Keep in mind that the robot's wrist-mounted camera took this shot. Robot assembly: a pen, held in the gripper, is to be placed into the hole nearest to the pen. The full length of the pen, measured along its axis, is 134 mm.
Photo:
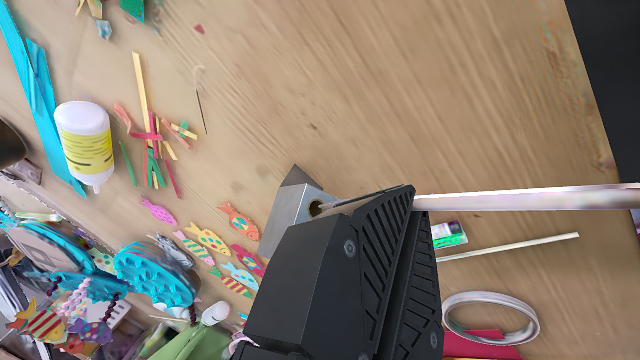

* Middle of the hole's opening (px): (316, 209)
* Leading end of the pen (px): (319, 206)
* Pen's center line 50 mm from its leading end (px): (377, 204)
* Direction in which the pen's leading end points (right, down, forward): [-0.56, 0.10, 0.82]
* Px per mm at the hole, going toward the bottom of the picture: 1.5
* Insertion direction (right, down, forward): [-0.56, 0.08, 0.83]
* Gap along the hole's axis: 6.3 mm
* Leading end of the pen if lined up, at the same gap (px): (322, 209)
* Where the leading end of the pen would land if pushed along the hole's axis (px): (314, 206)
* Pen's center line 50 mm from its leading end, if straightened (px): (377, 206)

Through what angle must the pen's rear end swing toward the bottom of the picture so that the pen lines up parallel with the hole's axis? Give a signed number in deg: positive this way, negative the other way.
0.9

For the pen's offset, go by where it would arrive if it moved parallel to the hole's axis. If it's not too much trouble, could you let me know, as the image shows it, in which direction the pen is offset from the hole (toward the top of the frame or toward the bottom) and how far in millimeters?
Toward the top of the frame, 1.8 mm

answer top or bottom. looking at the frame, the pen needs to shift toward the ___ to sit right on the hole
bottom

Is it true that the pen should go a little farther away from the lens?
Yes

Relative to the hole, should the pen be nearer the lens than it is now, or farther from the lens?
Farther
